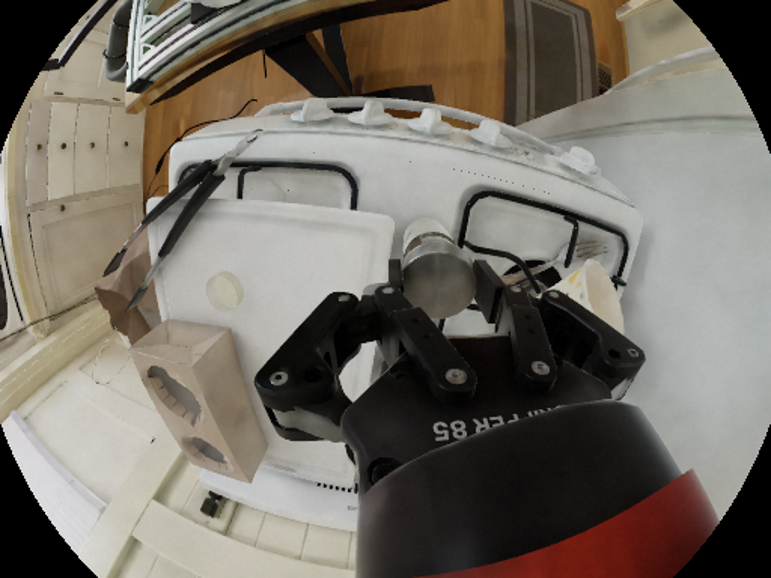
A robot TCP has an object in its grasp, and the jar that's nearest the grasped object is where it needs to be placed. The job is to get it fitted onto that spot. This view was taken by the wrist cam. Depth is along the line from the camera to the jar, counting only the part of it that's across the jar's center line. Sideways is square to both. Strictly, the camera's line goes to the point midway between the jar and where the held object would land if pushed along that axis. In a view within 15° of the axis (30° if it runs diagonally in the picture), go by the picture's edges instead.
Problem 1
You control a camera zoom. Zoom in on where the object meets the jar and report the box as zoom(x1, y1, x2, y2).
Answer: zoom(350, 190, 510, 350)
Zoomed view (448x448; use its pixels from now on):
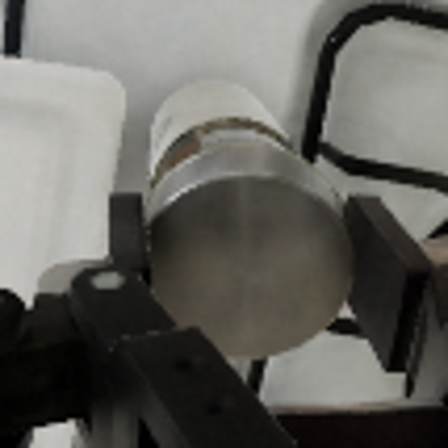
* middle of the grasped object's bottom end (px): (244, 240)
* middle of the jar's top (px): (237, 215)
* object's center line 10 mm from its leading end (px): (245, 264)
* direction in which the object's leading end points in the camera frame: [0.13, -0.53, 0.84]
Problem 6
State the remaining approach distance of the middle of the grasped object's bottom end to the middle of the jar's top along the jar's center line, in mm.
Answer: Hard to tell at this size: probably 9 to 29 mm. A closer look would help.
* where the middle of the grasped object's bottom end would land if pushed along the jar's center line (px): (233, 206)
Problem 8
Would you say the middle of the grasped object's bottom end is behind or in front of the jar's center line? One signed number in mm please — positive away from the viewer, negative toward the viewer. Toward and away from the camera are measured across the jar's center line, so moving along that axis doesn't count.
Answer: -2
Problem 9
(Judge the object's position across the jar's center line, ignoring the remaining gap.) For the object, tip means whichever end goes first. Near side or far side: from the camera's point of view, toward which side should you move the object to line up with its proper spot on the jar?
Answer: Far side
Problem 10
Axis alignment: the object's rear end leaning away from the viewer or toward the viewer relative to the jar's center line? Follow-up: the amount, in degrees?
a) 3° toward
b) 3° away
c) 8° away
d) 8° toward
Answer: c
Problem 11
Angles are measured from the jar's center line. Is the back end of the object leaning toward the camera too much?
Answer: No
